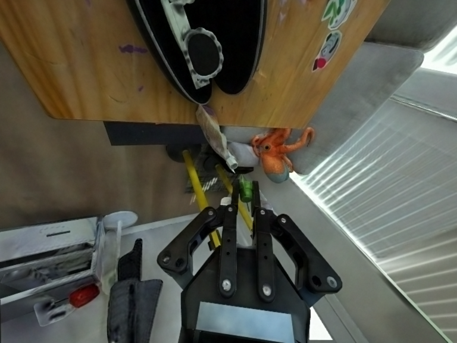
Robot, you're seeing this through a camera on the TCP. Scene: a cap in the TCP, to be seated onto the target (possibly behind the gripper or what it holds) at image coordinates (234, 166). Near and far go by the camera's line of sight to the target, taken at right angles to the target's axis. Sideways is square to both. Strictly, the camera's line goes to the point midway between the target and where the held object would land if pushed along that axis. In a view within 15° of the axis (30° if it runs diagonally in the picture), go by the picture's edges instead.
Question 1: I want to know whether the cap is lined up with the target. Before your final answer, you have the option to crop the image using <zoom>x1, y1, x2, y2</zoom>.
<zoom>210, 110, 310, 210</zoom>
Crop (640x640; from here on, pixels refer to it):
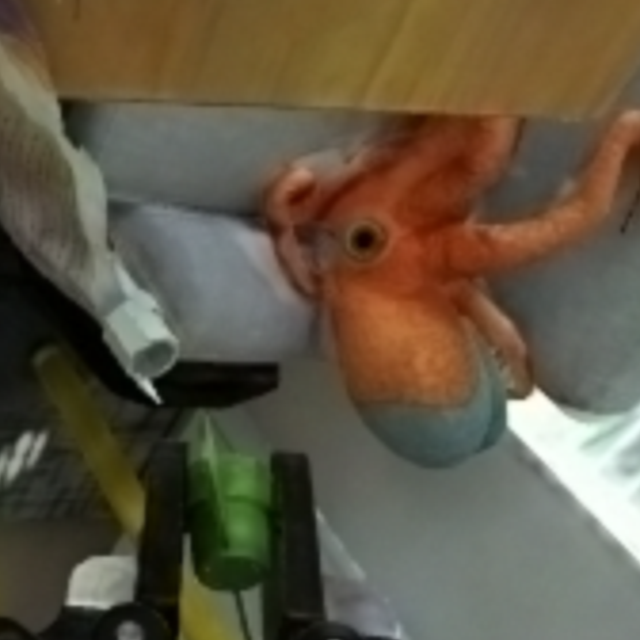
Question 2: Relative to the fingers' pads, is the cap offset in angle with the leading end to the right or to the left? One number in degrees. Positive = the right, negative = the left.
-5
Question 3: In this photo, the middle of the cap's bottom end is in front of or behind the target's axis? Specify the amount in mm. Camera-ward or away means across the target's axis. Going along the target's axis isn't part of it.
3.9 mm behind
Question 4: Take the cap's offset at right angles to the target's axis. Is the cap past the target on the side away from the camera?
Yes
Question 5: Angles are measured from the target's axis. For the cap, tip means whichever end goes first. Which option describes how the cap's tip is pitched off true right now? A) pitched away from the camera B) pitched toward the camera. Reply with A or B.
A
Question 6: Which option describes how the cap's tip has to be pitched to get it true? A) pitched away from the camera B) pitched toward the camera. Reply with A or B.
B
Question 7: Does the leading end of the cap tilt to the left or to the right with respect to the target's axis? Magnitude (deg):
23° right
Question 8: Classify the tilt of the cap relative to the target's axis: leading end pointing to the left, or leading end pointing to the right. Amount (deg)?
23° right
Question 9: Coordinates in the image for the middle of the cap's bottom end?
(224, 481)
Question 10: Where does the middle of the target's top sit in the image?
(153, 359)
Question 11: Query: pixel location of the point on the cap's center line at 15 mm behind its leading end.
(230, 550)
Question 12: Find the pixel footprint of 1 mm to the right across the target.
4.9
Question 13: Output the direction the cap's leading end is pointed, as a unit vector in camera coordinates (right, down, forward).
[0.01, -0.75, 0.66]
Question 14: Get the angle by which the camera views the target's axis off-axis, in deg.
53
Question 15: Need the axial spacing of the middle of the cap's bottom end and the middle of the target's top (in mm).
30.3
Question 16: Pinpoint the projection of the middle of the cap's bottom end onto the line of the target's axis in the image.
(226, 468)
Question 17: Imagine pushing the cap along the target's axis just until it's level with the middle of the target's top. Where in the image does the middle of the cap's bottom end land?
(153, 373)
